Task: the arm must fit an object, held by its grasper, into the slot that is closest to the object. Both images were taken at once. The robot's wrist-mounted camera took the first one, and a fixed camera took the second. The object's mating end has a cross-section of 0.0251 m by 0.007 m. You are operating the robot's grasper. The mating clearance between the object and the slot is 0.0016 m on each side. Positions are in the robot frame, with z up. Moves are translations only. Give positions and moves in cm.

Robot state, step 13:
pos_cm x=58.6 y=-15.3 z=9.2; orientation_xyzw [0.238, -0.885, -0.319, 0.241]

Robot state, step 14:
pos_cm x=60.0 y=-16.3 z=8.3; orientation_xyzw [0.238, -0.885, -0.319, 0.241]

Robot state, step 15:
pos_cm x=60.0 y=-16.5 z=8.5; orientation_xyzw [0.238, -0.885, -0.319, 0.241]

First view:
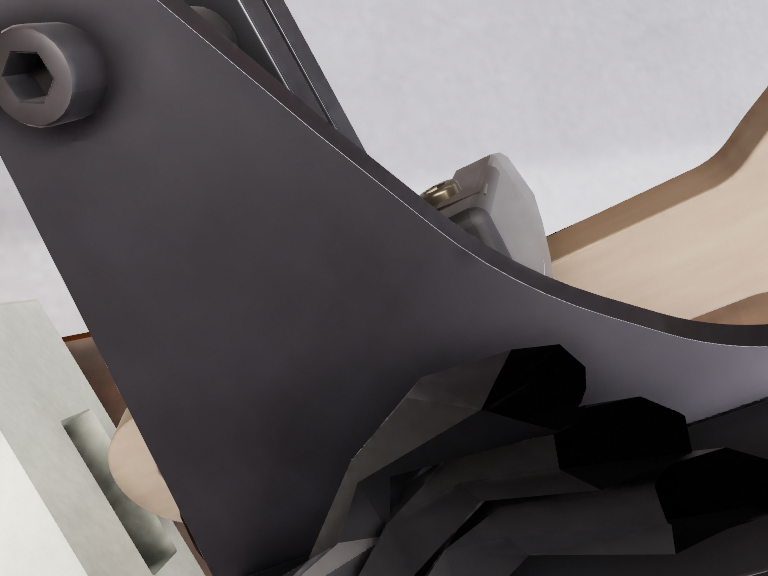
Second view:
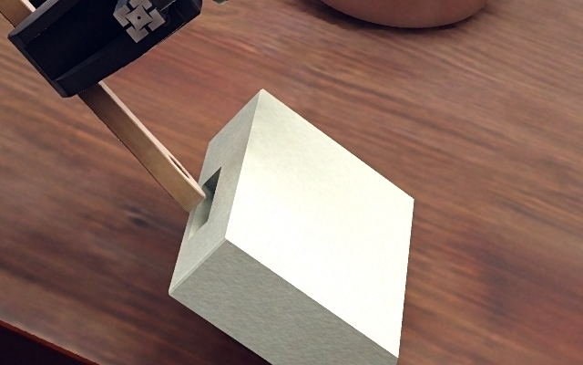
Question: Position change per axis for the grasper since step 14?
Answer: x=0.0 y=-0.2 z=0.2
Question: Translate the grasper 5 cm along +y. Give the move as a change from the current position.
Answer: x=0.0 y=5.0 z=0.0
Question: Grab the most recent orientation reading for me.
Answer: [0.238, -0.885, -0.319, 0.241]
